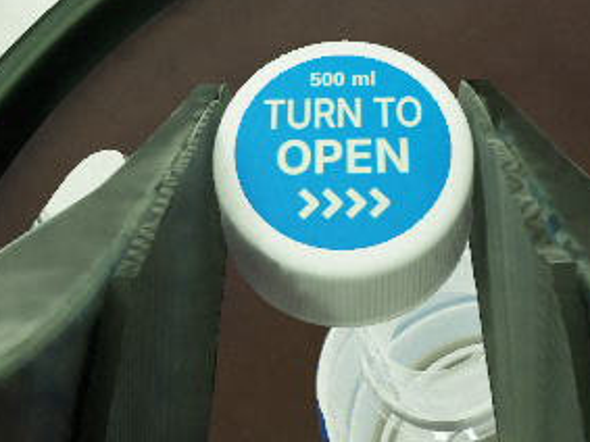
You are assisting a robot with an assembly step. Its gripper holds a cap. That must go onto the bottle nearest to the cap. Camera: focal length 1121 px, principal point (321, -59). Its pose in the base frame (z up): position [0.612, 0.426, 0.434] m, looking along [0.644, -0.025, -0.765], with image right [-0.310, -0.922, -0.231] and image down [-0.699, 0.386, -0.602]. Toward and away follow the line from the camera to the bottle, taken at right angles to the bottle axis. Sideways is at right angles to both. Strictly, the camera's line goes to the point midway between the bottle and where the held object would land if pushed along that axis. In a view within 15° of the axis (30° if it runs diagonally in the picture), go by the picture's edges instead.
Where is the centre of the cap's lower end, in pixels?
(346, 203)

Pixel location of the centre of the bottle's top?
(428, 301)

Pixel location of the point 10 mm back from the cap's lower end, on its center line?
(343, 166)

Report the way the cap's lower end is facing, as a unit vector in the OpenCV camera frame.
[0.05, 0.62, 0.78]

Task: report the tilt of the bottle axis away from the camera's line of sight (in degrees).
22

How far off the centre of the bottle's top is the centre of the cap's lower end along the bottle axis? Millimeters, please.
50.9 mm

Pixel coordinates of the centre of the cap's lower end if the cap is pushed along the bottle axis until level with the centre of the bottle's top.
(414, 339)

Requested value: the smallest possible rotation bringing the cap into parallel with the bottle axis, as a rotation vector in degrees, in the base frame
[-10, 3, 0]

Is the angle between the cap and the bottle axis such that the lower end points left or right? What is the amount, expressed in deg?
10 deg left

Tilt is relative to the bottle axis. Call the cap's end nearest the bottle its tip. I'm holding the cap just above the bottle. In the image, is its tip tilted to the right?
No

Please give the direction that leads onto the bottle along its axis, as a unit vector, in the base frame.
[0.00, 0.00, -1.00]

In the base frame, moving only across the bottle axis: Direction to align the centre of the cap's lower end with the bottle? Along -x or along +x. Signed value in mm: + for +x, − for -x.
4.7

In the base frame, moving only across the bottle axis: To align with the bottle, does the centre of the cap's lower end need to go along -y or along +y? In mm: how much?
4.3 mm -y

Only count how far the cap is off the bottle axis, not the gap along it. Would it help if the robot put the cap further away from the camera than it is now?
Yes

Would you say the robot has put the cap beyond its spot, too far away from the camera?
No

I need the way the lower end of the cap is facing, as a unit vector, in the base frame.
[0.06, 0.17, -0.98]

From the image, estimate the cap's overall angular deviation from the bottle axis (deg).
11
